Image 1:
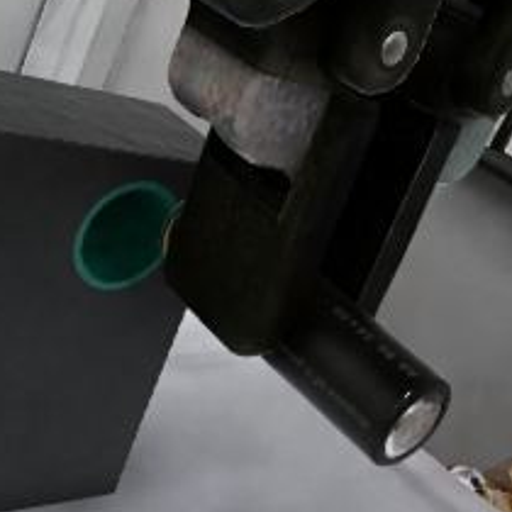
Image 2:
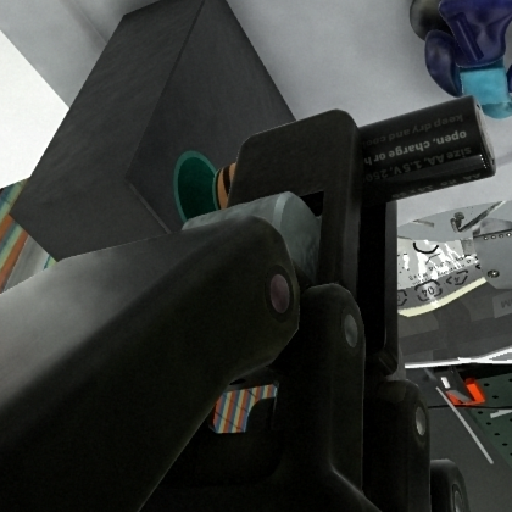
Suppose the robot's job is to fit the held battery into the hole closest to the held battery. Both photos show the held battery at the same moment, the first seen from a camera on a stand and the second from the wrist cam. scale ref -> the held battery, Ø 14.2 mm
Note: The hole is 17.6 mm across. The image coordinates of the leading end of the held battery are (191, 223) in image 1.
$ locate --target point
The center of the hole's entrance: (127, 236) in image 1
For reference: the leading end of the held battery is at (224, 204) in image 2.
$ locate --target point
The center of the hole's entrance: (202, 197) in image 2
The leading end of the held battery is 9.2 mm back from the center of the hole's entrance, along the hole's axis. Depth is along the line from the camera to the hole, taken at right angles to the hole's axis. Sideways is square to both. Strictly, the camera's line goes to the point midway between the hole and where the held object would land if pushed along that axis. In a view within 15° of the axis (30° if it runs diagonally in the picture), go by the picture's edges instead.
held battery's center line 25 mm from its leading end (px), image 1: (288, 314)
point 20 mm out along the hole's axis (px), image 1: (195, 304)
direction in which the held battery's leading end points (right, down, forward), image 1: [-0.72, -0.52, 0.46]
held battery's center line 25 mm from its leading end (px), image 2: (344, 172)
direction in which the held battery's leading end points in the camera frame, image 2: [-0.90, 0.25, 0.37]
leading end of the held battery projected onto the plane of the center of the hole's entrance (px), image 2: (184, 215)
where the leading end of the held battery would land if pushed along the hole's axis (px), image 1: (160, 195)
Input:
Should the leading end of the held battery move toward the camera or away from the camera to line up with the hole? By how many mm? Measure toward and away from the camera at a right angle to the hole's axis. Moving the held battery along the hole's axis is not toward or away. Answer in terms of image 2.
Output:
8.3 mm away
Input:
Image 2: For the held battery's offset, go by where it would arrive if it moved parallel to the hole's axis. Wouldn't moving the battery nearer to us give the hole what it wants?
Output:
No
